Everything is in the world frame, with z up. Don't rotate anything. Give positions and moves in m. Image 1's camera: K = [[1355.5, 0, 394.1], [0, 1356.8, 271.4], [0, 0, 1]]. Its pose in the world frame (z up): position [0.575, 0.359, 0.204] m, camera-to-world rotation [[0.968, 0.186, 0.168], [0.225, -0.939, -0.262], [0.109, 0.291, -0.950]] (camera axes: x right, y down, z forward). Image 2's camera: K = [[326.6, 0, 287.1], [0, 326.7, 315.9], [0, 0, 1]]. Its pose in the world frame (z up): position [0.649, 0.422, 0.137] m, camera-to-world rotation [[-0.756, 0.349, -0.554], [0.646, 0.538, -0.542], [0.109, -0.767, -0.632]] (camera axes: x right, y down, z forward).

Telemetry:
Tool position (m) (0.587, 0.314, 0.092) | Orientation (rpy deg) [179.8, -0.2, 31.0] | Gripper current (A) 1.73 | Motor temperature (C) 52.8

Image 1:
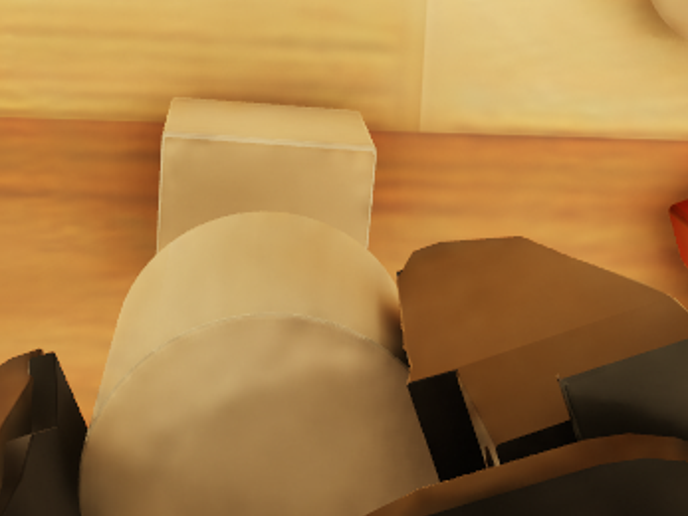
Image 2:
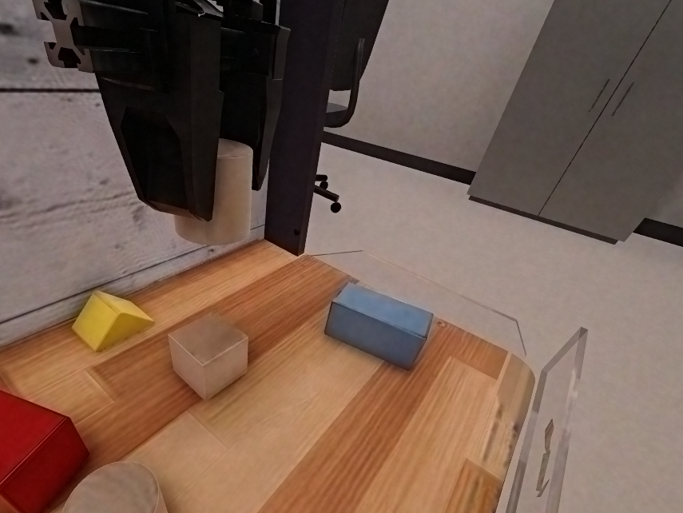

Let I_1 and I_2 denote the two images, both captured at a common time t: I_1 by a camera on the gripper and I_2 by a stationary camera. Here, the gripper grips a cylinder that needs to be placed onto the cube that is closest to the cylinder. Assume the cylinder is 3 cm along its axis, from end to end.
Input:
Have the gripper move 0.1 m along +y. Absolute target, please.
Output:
(0.587, 0.414, 0.092)
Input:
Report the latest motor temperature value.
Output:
52.8 C
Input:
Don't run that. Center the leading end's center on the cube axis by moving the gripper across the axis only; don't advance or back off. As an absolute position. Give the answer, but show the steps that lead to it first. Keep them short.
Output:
Now at (0.587, 0.314, 0.092)
Move by (0.002, -0.005, 0.000)
x: 0.587 + 0.002 = 0.589
y: 0.314 - 0.005 = 0.309
z: 0.092 + 0.000 = 0.092
=> (0.589, 0.309, 0.092)
